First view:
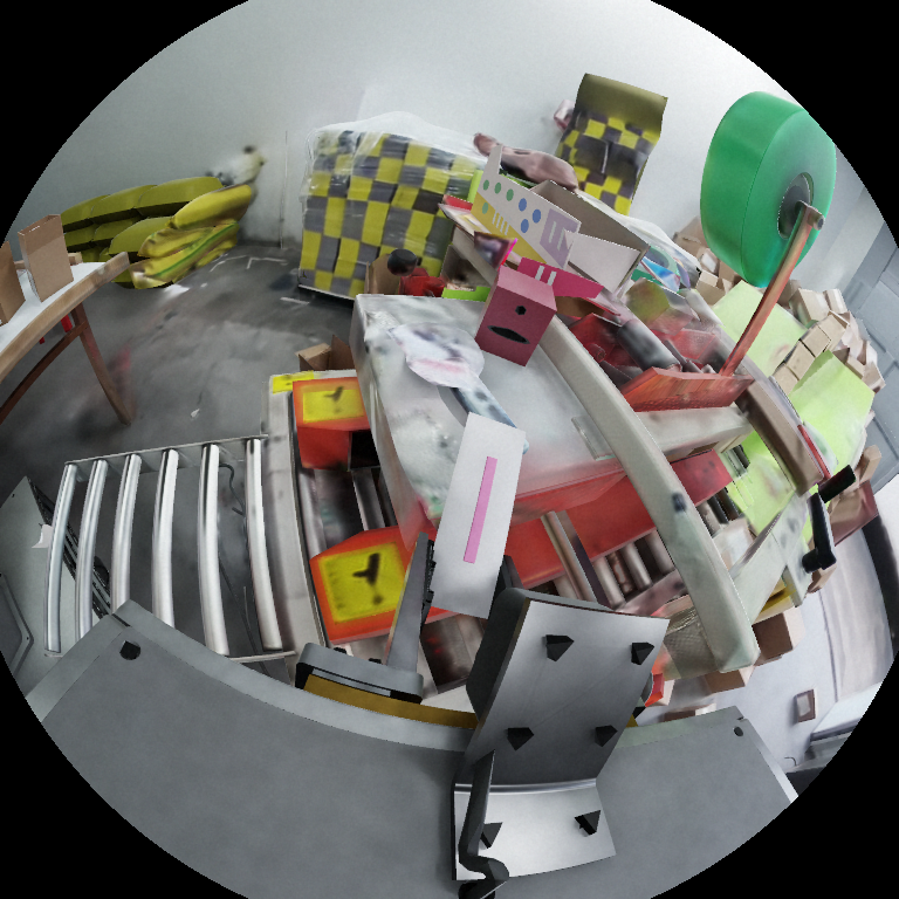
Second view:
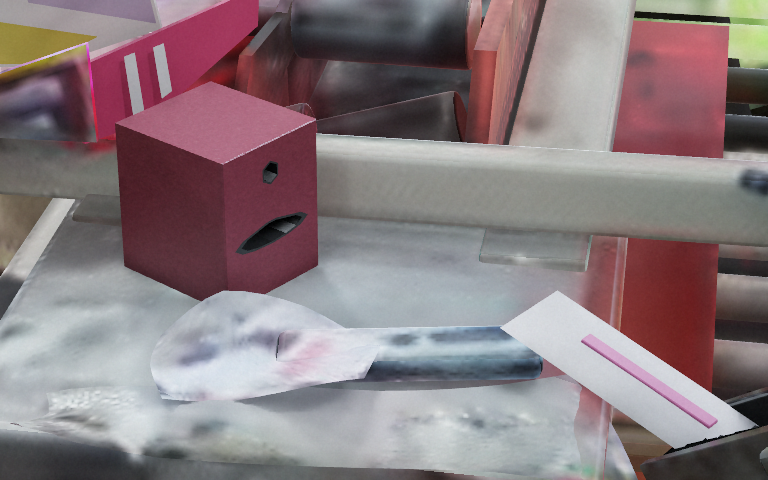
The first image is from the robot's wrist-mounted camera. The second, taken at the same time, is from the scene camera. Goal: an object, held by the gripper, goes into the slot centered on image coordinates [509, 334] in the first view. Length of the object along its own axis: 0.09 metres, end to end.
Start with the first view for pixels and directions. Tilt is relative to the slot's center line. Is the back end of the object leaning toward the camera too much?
No

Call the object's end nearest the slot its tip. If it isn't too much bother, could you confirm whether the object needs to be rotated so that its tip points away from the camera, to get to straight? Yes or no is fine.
Yes

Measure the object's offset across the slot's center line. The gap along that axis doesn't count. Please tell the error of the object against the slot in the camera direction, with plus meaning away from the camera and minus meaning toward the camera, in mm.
-15 mm

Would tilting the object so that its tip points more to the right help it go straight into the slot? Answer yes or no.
no

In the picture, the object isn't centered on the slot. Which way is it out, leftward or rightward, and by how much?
Leftward, 1 mm
